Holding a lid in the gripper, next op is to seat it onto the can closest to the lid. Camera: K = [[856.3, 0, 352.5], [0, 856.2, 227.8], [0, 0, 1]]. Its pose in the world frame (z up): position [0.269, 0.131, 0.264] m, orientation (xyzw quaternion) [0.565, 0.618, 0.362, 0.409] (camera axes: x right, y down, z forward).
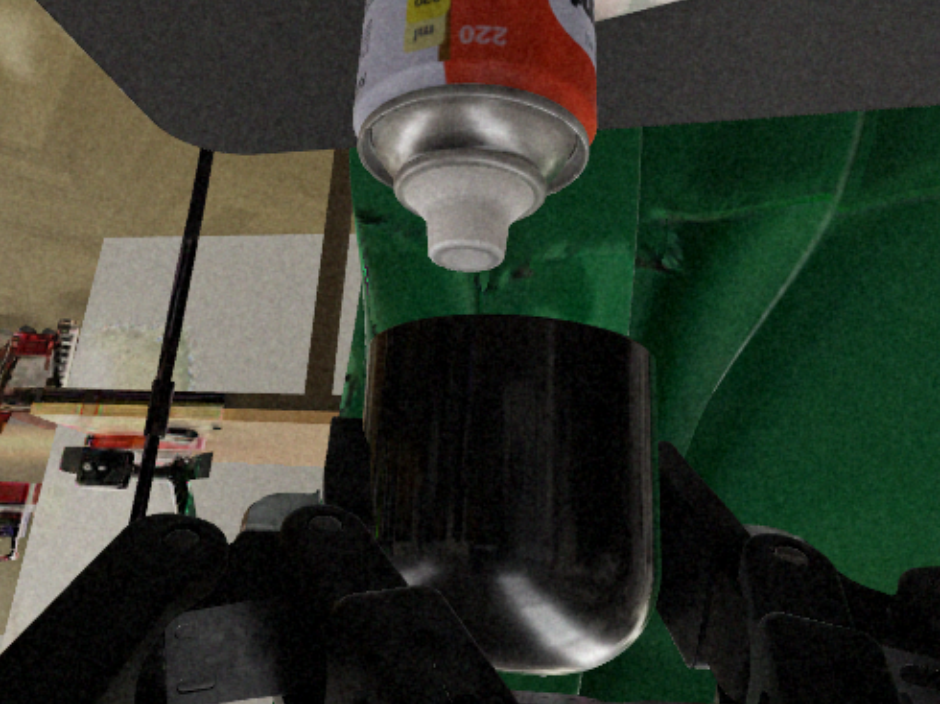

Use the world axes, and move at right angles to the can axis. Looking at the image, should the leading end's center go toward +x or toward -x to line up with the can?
+x
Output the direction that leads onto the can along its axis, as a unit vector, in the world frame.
[0.00, 0.00, -1.00]
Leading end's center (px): (507, 359)
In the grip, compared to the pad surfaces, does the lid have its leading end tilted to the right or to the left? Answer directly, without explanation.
Right
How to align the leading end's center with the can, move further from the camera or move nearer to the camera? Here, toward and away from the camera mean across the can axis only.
Further
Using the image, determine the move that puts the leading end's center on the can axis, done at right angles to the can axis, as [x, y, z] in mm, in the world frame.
[4.2, -8.4, 0.0]
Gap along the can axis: 21 mm
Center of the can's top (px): (465, 259)
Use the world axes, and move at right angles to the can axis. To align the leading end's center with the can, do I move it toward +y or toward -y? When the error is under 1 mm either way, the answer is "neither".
-y
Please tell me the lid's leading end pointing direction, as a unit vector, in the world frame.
[0.01, 0.00, -1.00]
